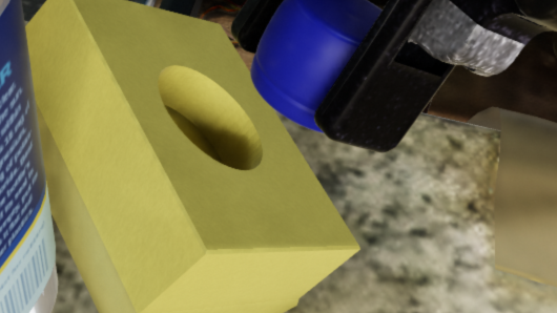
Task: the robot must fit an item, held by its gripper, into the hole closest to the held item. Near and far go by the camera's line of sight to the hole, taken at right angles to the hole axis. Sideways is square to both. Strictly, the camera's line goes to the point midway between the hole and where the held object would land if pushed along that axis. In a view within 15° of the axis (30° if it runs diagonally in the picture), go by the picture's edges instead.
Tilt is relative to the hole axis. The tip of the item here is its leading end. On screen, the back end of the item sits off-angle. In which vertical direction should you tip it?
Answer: Down
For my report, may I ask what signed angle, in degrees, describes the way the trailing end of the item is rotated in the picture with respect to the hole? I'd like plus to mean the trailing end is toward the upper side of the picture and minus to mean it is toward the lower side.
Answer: +17°
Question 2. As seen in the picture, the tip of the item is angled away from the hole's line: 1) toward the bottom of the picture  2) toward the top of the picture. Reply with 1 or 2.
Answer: 1
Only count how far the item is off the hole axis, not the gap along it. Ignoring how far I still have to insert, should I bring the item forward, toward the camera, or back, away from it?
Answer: I should bring it back.
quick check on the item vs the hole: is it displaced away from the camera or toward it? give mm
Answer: toward the camera, 11.1 mm
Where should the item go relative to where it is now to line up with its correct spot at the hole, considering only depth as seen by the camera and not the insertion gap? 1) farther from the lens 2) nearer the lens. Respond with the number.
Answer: 1
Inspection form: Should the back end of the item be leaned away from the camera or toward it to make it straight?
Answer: The back end should be leaned 5° away from the camera.
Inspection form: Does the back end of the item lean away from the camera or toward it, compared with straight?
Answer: The back end leans 5° toward the camera.
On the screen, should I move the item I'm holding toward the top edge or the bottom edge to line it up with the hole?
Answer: top
